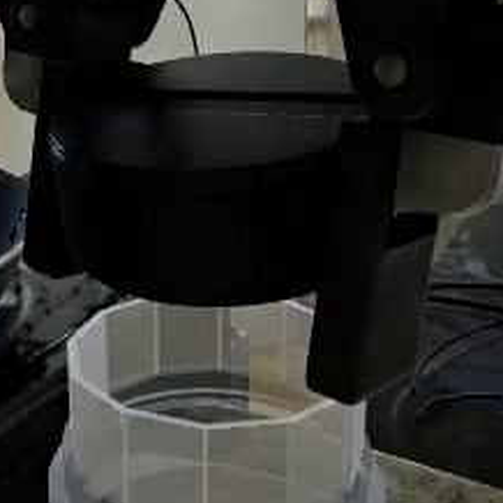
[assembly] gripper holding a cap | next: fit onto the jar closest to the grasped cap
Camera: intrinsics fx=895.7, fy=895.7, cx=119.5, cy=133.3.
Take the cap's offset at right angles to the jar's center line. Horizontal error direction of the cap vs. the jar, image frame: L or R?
R

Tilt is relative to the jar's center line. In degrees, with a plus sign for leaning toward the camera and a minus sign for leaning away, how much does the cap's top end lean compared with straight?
+9°

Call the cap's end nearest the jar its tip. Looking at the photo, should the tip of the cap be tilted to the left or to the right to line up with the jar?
To the left.

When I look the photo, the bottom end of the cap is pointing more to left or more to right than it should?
right

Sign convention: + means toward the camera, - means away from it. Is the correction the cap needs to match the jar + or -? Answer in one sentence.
The correction is +.

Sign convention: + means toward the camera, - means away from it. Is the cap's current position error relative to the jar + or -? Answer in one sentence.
The error is -.
